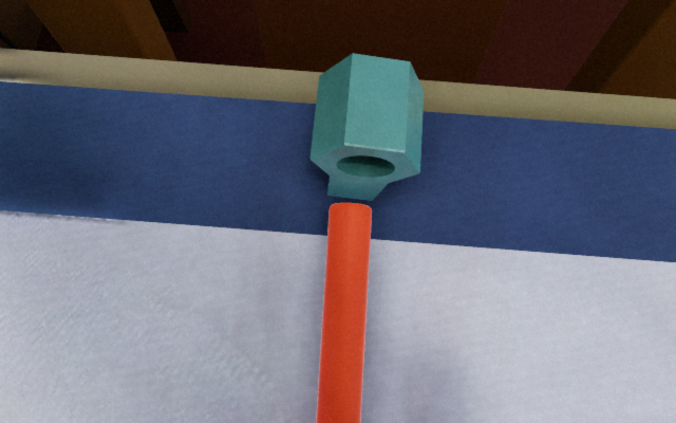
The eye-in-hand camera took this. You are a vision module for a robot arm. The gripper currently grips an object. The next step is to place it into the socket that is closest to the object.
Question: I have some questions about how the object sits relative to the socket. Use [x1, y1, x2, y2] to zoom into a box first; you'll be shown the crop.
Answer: [240, 100, 530, 390]
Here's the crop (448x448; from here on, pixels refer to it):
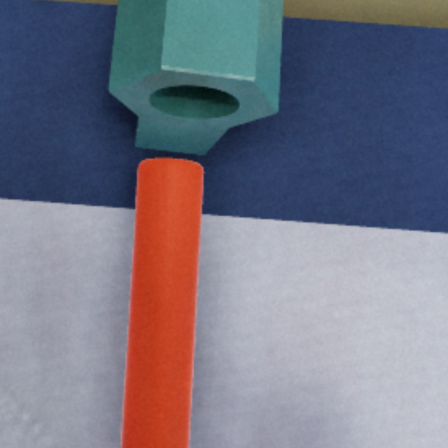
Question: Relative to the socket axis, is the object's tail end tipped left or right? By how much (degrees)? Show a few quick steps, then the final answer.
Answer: Leading end at (171, 163)
30 mm back along its center line: (161, 324)
If it were straight, that would be at (157, 324)
The difference has a component of 4.0 px right
At about 5.51 px/mm, that's 4.0 / 5.51 = 0.7 mm
Its tail end leans asin(0.7 / 30) = 1° that way, so its leading end points left
Answer: 1° right
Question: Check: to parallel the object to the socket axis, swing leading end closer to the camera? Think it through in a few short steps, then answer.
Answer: If it were straight, the object would be seen about 74° from end-on
It's seen about 79° from end-on
Its tail end leans 79 - 74 = 5° farther from the camera, so its leading end points closer to the camera
Answer: no
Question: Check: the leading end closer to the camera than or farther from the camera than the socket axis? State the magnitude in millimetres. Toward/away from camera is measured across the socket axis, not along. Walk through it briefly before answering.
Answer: Leading end at (171, 163), socket at (194, 103)
Gap along the axis ≈ 10.6 mm
Pushed straight in, it lands at (175, 111)
Its miss has a component of 9.7 px farther from the camera
Scale that way ≈ 1.84 px/mm
Offset = 9.7 / 1.84 = 5.3 mm
Answer: 5.3 mm farther
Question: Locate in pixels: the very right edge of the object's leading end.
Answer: (204, 165)
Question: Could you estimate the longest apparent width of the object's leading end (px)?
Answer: 66
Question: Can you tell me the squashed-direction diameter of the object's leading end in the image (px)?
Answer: 12
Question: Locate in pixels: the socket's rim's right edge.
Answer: (239, 106)
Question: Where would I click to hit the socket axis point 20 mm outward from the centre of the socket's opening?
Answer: (186, 207)
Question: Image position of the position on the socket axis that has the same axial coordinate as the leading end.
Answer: (189, 157)
